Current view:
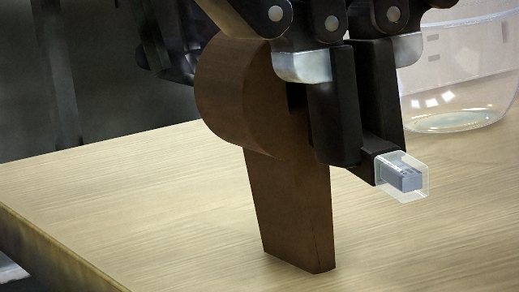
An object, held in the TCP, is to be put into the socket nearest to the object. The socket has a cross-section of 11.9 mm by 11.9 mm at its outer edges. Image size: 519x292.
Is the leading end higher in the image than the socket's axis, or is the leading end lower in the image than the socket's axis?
lower

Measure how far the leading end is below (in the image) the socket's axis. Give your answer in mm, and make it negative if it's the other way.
9

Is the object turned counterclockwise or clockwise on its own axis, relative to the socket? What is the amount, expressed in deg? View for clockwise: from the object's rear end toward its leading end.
counterclockwise, 1 degree

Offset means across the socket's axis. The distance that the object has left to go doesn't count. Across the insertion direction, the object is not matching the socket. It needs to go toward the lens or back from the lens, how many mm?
Toward the lens, 7 mm.

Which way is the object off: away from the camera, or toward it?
away

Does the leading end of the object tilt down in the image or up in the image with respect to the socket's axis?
up
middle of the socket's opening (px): (302, 94)
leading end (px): (321, 126)
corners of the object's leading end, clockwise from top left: (305, 113), (334, 107), (336, 137), (307, 145)
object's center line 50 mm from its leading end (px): (397, 173)
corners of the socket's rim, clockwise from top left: (284, 80), (315, 73), (320, 108), (289, 115)
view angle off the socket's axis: 29 degrees
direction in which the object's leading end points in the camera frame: [-0.42, -0.30, 0.86]
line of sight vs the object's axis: 33 degrees
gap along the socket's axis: 5 mm
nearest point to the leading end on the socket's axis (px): (310, 96)
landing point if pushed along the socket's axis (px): (313, 124)
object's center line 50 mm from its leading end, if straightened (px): (402, 147)
